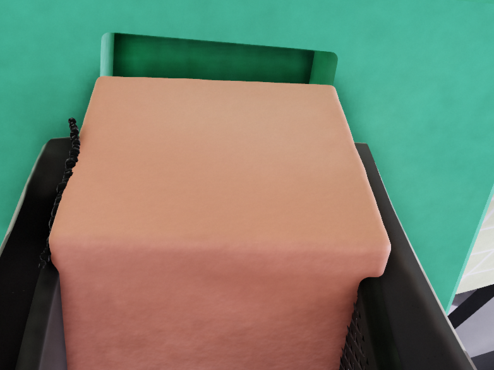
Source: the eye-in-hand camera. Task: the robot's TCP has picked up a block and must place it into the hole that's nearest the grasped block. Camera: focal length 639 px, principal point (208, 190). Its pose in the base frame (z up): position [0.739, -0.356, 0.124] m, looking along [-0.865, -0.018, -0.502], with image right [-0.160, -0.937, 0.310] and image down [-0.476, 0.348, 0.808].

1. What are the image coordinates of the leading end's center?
(210, 180)
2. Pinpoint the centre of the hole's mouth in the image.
(208, 151)
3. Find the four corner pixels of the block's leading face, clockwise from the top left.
(93, 74), (338, 85), (304, 266), (104, 259)
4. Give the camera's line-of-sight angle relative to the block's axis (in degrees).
35 degrees
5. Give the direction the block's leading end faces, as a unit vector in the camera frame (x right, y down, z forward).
[0.00, -0.59, 0.81]
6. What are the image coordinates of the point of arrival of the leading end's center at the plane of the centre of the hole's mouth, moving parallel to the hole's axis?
(209, 162)
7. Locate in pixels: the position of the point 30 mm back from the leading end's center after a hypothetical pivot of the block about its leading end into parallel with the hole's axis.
(212, 307)
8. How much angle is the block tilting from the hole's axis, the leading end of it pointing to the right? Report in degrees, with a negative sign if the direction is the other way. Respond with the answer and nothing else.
0
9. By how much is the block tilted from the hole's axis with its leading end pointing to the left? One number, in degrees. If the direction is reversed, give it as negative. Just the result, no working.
0
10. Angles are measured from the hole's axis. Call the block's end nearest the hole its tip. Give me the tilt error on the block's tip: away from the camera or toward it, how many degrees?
Toward the camera, 6°
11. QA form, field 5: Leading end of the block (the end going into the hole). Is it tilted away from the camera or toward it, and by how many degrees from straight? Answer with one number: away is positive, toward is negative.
-6°
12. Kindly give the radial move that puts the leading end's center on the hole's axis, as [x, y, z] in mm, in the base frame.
[1.8, -0.4, -1.0]
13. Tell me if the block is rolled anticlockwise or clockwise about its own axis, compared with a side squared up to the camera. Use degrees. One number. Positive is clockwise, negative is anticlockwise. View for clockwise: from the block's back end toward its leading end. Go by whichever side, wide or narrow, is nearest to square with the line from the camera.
3
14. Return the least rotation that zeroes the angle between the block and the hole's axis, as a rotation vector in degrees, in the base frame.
[1, 5, -2]
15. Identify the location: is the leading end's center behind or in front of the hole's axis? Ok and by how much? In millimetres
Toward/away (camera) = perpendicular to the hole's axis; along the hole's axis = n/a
behind, 2.1 mm
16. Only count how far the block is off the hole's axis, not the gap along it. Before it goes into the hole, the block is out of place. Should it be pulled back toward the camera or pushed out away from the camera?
Pulled back
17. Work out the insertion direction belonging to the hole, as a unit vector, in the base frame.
[-0.50, -0.19, -0.85]
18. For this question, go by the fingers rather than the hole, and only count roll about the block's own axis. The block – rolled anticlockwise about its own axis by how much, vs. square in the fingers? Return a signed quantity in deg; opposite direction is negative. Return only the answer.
0
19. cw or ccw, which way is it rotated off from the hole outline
ccw
